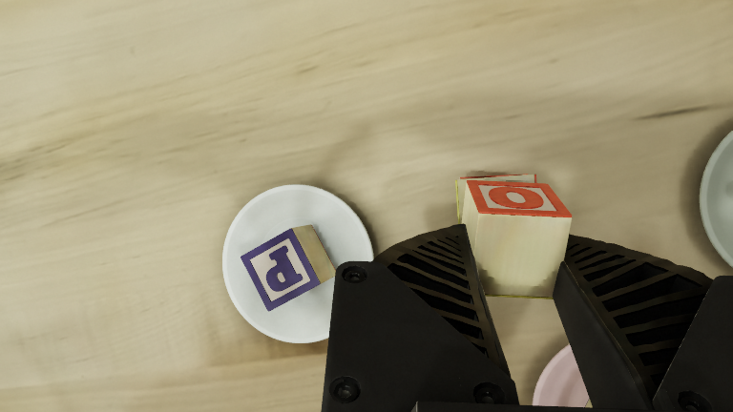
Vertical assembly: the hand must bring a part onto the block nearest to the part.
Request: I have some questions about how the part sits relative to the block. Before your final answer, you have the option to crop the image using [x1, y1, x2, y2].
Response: [430, 140, 620, 330]
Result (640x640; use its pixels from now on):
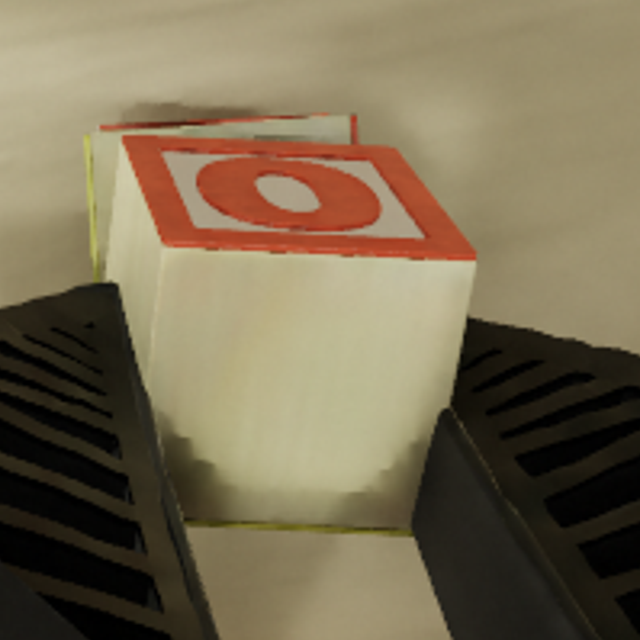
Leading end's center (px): (239, 269)
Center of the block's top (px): (227, 251)
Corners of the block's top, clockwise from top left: (86, 134), (356, 114), (373, 371), (103, 383)
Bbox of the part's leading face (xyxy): [91, 133, 395, 399]
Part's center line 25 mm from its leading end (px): (289, 374)
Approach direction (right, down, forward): [0.21, -0.03, 0.98]
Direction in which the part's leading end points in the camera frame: [0.03, -0.38, 0.92]

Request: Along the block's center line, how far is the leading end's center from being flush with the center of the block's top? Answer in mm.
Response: Unclear from nearly end-on: roughly 0 to 16 mm. A look from the side would settle it.
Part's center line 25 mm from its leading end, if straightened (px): (243, 283)
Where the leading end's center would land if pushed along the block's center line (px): (238, 266)
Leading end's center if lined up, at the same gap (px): (228, 254)

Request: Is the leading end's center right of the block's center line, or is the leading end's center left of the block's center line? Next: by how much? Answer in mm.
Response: Right, 1.2 mm

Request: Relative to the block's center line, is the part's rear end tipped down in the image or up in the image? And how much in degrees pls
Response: Down, 20.9°

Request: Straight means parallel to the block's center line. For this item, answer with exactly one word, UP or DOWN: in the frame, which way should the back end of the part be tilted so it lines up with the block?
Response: UP

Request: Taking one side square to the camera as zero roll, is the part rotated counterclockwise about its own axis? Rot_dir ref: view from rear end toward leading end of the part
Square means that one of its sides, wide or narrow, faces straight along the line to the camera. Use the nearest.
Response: No

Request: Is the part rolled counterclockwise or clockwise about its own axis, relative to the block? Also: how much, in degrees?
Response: Clockwise, 8.9°

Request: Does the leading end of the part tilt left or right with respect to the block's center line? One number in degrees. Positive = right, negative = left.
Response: -10.1

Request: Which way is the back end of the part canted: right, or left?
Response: It's canted right.

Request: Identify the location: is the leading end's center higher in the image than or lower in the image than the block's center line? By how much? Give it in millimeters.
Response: Lower, 1.7 mm

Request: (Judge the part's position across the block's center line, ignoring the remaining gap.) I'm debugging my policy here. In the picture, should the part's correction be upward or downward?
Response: Upward
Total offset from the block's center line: 2.0 mm
